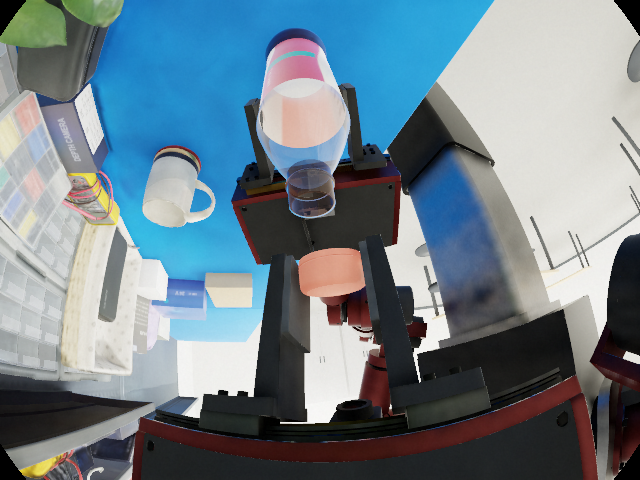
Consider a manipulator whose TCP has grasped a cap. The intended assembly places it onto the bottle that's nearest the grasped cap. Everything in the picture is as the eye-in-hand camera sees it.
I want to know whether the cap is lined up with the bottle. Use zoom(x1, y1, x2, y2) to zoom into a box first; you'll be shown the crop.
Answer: zoom(210, 120, 420, 330)
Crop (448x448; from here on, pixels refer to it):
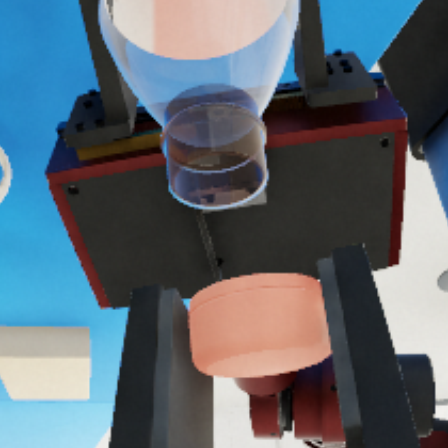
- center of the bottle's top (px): (218, 182)
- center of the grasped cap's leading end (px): (256, 297)
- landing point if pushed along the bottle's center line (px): (237, 169)

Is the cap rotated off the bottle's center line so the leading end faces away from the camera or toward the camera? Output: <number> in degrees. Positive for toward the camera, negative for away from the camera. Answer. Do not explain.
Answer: +3.6

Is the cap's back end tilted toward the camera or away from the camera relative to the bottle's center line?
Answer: away

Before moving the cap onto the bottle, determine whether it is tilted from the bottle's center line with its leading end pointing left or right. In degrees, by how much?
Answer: 0.6° right

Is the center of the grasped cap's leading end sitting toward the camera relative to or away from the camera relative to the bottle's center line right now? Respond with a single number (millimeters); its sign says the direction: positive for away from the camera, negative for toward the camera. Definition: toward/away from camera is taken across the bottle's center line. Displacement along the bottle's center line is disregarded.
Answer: -4.5

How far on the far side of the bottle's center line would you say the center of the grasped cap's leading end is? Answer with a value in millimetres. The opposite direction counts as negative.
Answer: -4.5

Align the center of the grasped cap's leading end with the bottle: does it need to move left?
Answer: yes

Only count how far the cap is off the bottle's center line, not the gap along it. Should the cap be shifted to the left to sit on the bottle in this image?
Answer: Yes
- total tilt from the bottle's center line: 3.6°
